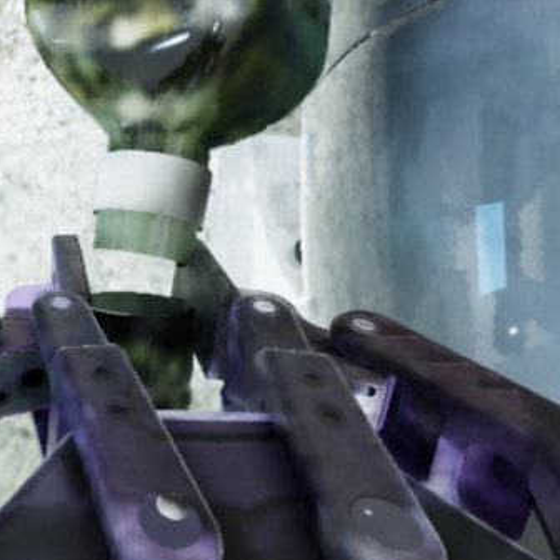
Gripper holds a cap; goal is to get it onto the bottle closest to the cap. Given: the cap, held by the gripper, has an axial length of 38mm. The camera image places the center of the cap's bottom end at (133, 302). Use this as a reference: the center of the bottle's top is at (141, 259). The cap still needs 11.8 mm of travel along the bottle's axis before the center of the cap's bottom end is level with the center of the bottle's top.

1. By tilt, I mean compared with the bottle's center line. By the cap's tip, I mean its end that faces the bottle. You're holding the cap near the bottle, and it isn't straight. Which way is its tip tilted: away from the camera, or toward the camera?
toward
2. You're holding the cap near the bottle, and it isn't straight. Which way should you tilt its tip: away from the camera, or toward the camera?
away
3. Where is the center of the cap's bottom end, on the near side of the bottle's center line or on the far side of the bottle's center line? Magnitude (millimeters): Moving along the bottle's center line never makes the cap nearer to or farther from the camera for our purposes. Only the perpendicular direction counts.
Unclear from this view: probably between 21 mm to the near side and 1 mm to the near side. I'd look again from closer, or from another side.
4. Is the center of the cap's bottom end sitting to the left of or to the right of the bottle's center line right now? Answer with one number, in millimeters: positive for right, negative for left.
0
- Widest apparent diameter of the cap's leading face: 120 px
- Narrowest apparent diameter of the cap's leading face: 24 px
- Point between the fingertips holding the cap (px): (124, 265)
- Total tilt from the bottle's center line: 15 degrees
